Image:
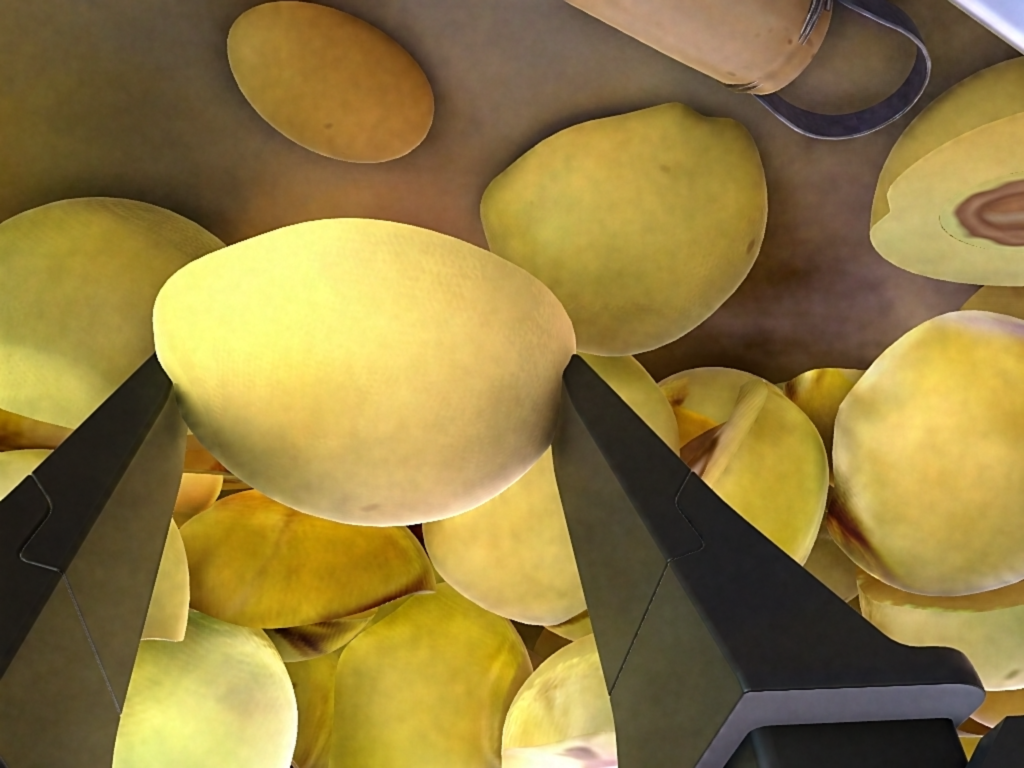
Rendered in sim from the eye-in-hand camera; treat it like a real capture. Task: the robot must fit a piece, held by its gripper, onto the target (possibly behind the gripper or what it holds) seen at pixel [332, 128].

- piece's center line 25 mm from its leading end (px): (379, 484)
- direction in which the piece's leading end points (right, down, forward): [-0.09, -0.86, 0.50]
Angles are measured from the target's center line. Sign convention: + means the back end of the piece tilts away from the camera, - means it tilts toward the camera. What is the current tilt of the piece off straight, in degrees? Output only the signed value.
+3
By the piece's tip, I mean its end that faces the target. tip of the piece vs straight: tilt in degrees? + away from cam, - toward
-3°
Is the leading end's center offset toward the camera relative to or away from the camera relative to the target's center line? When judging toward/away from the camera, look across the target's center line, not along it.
away
